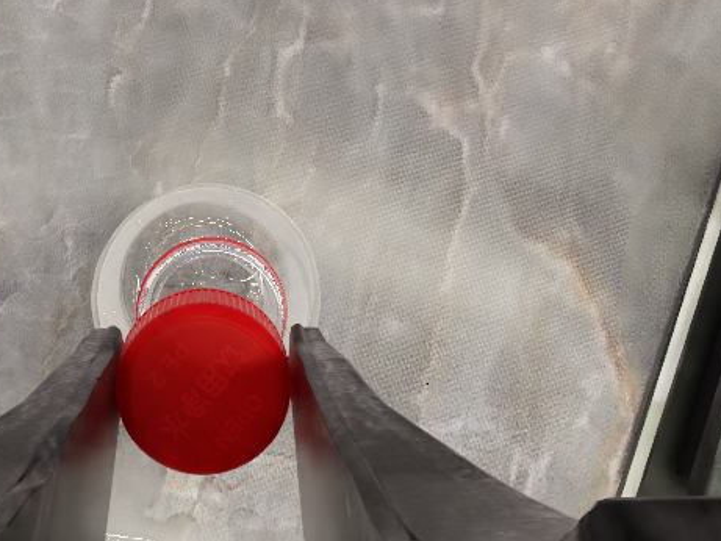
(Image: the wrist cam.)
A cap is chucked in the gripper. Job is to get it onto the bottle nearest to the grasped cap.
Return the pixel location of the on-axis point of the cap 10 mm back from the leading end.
[203, 390]
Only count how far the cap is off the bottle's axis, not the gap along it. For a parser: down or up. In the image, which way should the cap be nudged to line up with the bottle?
up
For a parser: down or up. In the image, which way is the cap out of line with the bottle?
down
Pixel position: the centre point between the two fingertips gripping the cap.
[203, 324]
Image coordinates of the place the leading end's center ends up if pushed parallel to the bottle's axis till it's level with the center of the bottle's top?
[203, 369]
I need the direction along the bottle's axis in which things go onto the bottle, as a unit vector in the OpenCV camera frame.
[-0.04, 0.10, 0.99]
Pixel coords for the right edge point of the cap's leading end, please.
[288, 371]
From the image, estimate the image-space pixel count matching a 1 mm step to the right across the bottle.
5.8
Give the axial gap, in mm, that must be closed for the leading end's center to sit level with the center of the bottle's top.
Can't tell exactly from nearly end-on: roughly 0 to 13 mm. A side view would help.
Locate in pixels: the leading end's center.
[203, 371]
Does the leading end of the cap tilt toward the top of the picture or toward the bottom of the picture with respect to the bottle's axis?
Up
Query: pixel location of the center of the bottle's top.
[213, 317]
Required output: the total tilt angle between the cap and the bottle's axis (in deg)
9
